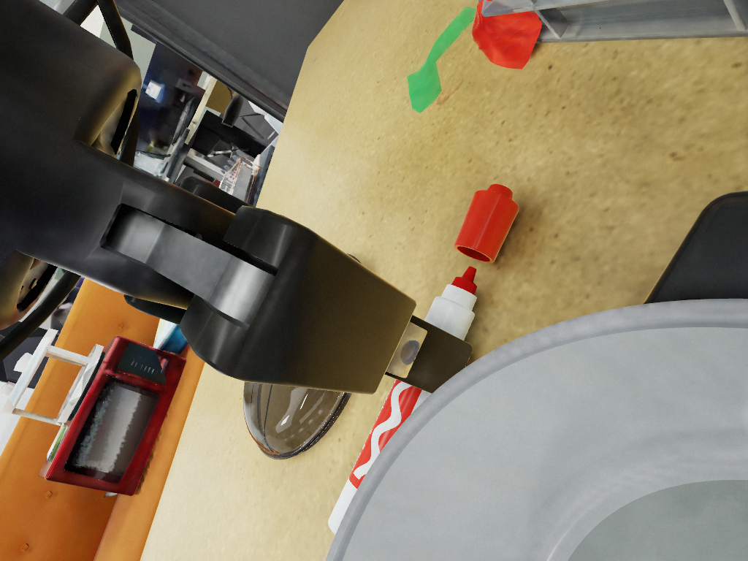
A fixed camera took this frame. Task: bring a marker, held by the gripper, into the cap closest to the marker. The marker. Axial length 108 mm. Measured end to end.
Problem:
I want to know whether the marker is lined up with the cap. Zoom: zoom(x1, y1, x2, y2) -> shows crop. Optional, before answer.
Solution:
zoom(390, 240, 530, 380)
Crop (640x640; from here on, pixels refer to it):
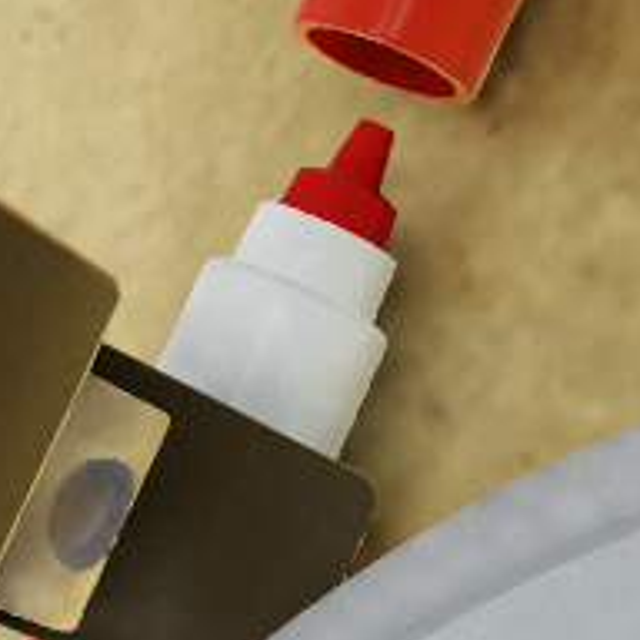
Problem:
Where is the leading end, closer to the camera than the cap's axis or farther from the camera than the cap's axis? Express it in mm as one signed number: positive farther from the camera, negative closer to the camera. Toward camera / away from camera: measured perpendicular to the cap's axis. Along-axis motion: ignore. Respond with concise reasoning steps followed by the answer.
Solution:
Leading end at [377, 126], cap at [380, 63]
Gap along the axis ≈ 4.8 mm
Pushed straight in, it lands at [399, 75]
Its miss has a component of 3.7 px farther from the camera
Scale that way ≈ 2.67 px/mm
Offset = 3.7 / 2.67 = 1.4 mm
=> 1.4
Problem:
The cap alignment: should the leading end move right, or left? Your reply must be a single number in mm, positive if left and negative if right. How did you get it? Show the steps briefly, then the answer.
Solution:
Leading end at [377, 126], cap at [380, 63]
Gap along the axis ≈ 4.8 mm
Pushed straight in, it lands at [399, 75]
Its miss has a component of 22.6 px right
Scale that way ≈ 12.09 px/mm
Offset = 22.6 / 12.09 = 1.9 mm
=> 1.9
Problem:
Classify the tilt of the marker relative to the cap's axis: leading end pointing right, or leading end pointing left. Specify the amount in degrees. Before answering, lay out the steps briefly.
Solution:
Leading end at [377, 126]
20 mm back along its center line: [277, 342]
If it were straight, that would be at [282, 344]
The difference has a component of 5.0 px left
At about 12.21 px/mm, that's 5.0 / 12.21 = 0.4 mm
Its back end leans asin(0.4 / 20) = 1° that way, so its leading end points right
=> 1 degree right
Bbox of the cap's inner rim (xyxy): [306, 27, 456, 97]
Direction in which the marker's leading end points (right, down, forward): [0.43, -0.90, 0.08]
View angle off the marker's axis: 79 degrees
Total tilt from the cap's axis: 1 degree
